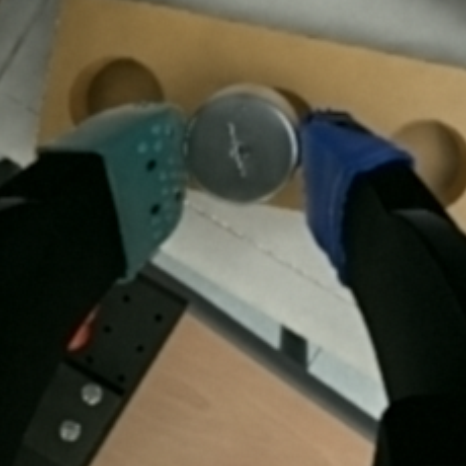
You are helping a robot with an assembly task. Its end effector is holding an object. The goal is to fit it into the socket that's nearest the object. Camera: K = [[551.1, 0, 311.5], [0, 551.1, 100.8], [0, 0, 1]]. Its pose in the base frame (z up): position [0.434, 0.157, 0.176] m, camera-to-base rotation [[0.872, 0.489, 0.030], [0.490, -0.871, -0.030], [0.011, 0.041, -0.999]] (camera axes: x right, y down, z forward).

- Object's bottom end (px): (248, 135)
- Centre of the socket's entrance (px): (272, 135)
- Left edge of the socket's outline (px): (224, 135)
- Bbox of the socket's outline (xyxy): [224, 87, 320, 182]
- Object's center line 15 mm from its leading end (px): (240, 150)
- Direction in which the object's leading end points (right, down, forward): [-0.01, -0.15, 0.99]
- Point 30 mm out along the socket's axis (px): (263, 149)
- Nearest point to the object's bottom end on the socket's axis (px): (267, 143)
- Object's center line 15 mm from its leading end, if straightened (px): (240, 142)
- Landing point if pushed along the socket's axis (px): (255, 128)
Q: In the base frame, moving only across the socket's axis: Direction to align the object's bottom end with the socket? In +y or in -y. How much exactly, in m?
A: 0.001 m +y
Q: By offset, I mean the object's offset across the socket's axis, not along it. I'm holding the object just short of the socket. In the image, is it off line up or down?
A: up
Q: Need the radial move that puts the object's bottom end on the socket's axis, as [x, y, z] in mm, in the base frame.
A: [4.8, 0.6, 0.0]
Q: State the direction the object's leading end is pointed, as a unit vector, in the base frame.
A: [-0.05, 0.10, -0.99]
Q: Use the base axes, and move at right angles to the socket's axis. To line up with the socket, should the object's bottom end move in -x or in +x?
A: +x
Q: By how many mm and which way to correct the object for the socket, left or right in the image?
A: 4 mm right
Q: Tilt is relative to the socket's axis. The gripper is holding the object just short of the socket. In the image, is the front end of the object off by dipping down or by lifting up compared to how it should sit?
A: up
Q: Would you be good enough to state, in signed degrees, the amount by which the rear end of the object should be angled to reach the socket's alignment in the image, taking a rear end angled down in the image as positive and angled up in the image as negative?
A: -6°
